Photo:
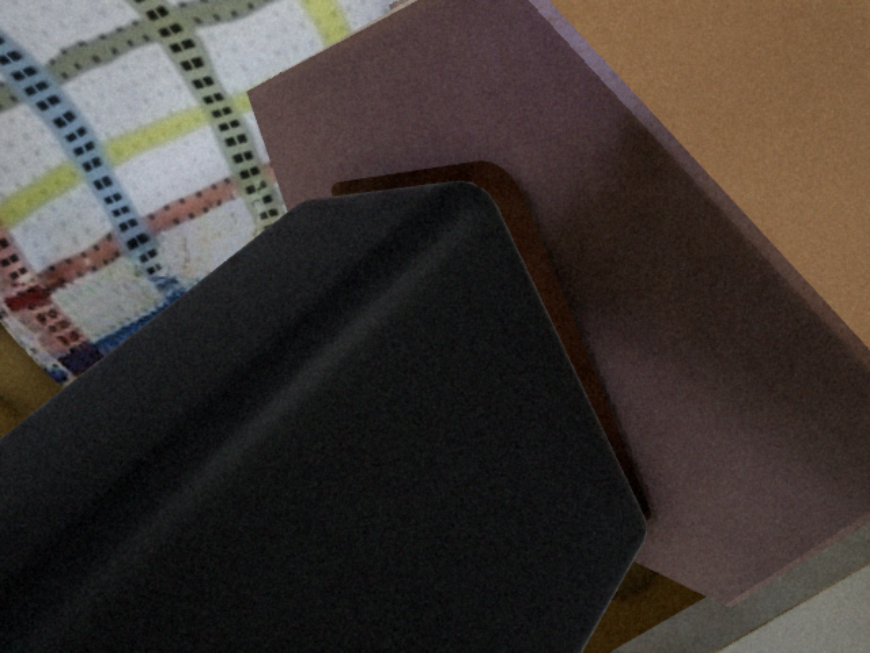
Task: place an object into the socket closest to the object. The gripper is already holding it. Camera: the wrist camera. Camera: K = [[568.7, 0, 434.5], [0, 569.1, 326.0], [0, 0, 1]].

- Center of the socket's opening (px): (489, 355)
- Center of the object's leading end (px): (485, 360)
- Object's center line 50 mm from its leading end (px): (280, 602)
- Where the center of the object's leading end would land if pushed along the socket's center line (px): (496, 349)
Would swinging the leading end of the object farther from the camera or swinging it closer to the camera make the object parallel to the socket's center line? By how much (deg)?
Farther, 1°
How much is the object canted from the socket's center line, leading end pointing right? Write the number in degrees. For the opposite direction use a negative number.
-3
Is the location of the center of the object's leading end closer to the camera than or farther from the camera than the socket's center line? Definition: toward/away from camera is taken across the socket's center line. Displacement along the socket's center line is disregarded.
Closer
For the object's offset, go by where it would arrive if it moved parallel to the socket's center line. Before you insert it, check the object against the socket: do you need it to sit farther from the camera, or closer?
Farther
